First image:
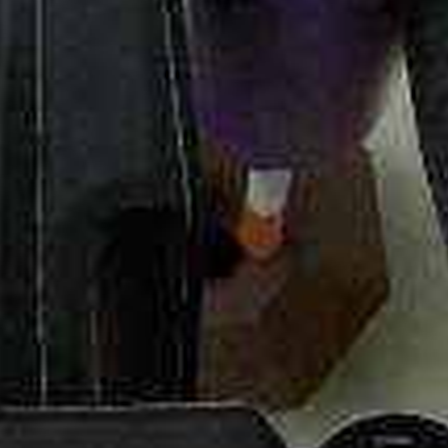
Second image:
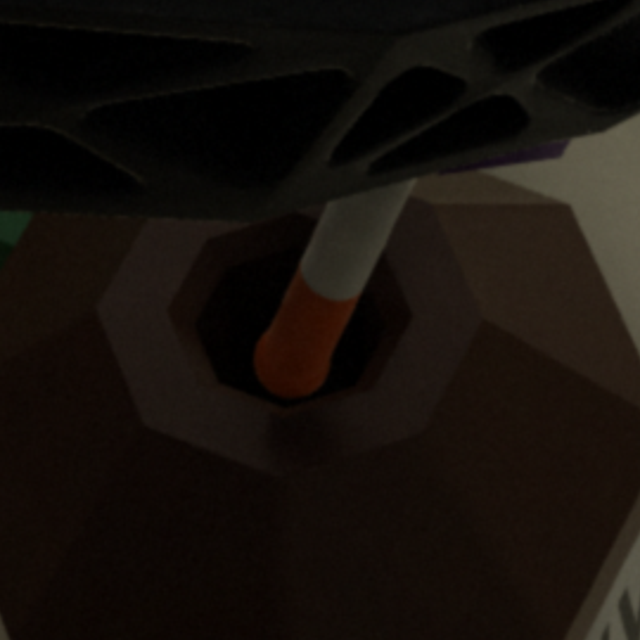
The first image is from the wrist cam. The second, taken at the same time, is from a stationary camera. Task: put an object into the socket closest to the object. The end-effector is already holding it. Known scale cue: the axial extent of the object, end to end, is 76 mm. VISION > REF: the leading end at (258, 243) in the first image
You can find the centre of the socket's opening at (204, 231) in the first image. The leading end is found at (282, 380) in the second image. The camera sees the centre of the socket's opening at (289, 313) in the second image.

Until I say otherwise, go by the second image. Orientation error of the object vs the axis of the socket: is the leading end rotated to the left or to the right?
left

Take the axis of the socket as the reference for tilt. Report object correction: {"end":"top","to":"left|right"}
{"end":"top","to":"left"}

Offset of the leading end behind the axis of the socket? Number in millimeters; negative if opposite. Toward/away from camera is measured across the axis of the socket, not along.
-6

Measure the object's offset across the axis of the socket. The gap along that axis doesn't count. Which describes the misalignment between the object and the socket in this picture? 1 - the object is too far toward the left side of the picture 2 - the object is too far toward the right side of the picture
1

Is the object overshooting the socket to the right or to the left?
left
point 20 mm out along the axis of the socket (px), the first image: (198, 203)
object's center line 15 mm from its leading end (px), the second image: (346, 243)
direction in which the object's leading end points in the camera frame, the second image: [-0.29, 0.49, 0.82]
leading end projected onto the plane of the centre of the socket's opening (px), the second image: (283, 402)
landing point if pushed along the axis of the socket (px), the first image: (258, 246)

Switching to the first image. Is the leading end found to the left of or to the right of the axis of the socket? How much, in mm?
right, 6 mm

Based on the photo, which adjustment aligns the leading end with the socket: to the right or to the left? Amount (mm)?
left, 6 mm

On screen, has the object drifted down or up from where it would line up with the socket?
Down

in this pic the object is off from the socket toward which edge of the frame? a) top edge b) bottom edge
b
